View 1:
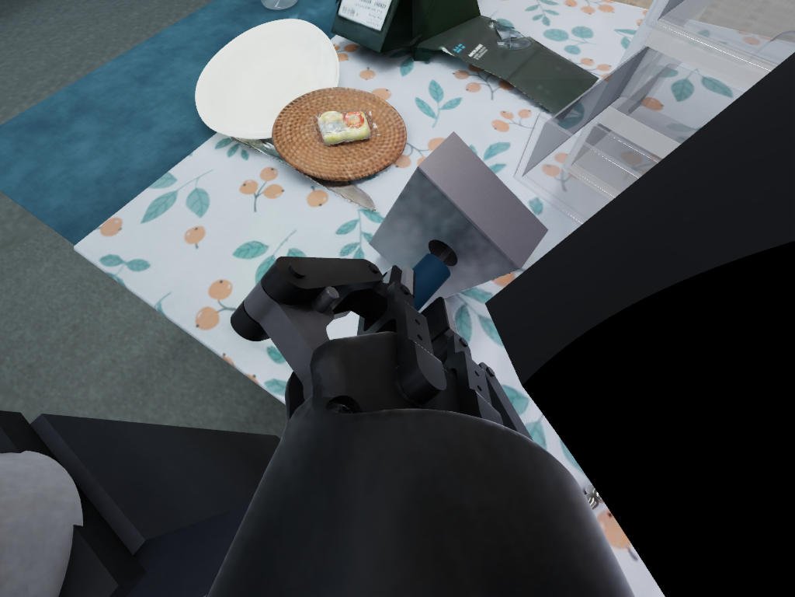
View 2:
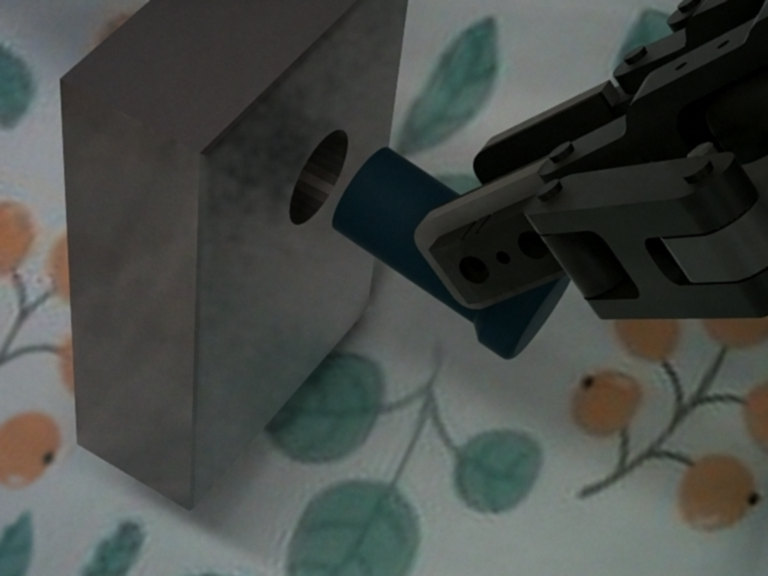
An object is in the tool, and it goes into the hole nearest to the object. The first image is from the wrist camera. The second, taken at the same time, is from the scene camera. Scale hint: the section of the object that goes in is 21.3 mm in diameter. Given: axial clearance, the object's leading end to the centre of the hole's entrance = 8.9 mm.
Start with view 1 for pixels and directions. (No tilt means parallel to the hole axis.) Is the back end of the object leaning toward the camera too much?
No
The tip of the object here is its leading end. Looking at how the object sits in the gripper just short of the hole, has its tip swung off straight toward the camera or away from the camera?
Its tip has swung 8° toward the camera.
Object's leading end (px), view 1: (437,265)
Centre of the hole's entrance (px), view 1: (442,253)
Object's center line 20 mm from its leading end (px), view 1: (417,286)
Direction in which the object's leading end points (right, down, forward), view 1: [0.67, -0.72, 0.20]
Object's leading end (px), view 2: (360,187)
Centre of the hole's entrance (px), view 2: (319,177)
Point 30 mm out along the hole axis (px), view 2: (436,238)
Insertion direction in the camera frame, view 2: [-0.84, -0.45, 0.29]
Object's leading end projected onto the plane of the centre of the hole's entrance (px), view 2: (325,169)
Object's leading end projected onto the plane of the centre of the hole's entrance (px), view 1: (445,256)
